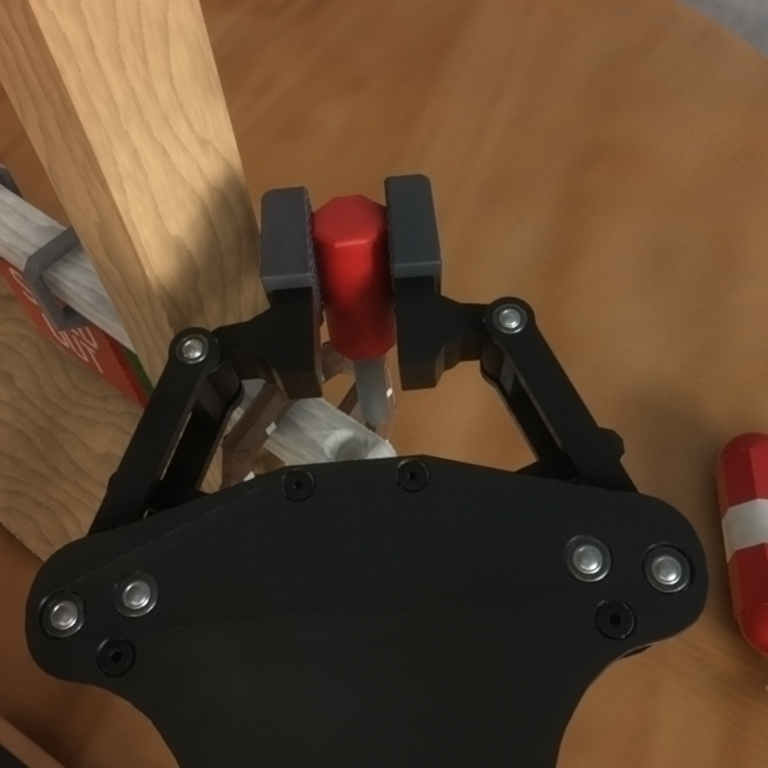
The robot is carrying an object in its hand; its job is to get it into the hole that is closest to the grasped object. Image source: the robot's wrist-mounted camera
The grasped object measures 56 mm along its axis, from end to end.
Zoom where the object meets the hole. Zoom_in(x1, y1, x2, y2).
zoom_in(300, 330, 460, 490)
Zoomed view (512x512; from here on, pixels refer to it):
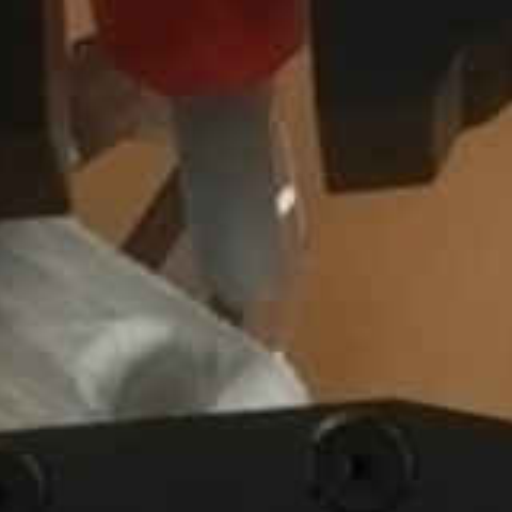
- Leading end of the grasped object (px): [244, 294]
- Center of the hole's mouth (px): [148, 376]
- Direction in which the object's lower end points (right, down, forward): [0.08, 0.64, 0.76]
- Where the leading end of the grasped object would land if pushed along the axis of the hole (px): [246, 309]
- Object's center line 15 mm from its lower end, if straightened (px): [225, 164]
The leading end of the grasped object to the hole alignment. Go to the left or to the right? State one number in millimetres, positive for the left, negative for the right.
7.3
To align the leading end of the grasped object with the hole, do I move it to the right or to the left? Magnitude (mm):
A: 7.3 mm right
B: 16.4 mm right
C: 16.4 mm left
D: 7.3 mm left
D
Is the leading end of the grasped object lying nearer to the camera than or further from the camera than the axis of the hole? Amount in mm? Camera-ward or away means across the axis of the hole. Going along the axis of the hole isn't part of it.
Further, 3.8 mm
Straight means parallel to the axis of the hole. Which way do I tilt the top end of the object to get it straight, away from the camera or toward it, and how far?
Toward the camera, 4 degrees
